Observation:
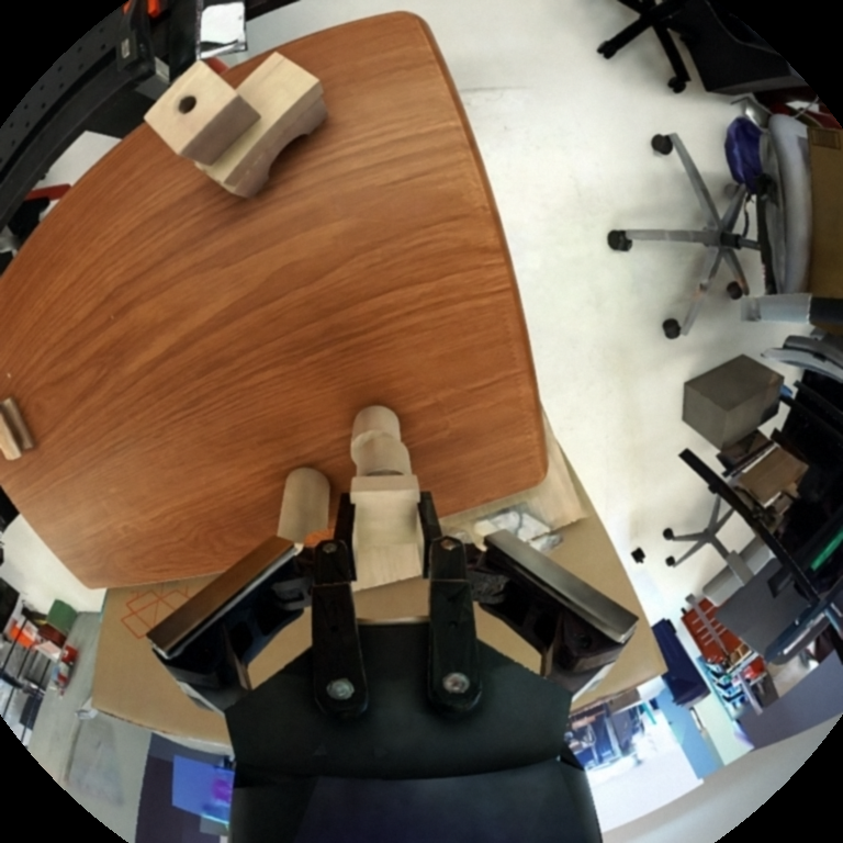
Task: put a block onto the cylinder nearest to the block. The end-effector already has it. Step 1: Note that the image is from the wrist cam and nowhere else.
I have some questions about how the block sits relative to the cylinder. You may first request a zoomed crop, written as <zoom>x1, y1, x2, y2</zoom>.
<zoom>320, 420, 430, 530</zoom>
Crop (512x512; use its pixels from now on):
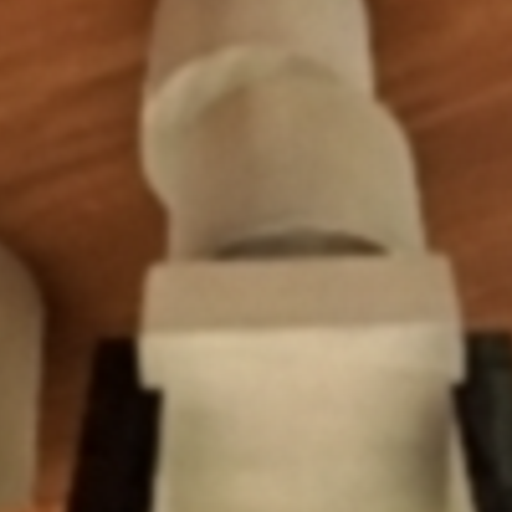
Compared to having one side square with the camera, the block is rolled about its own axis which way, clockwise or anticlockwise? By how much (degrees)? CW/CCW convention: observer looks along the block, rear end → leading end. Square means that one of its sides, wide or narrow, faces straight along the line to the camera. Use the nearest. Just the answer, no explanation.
Anticlockwise, 1°
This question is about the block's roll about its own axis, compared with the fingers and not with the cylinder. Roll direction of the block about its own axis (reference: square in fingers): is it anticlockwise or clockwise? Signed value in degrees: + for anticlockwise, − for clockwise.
+2
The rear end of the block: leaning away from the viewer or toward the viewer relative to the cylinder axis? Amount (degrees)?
Toward, 10°
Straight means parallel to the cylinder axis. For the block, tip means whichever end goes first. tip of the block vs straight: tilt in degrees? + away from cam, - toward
+10°
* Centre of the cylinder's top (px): (301, 335)
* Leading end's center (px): (304, 382)
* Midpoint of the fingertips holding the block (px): (306, 415)
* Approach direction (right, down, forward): [-0.11, -0.48, 0.87]
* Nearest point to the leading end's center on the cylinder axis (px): (303, 382)
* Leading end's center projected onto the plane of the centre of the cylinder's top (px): (302, 335)
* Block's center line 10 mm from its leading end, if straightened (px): (307, 450)
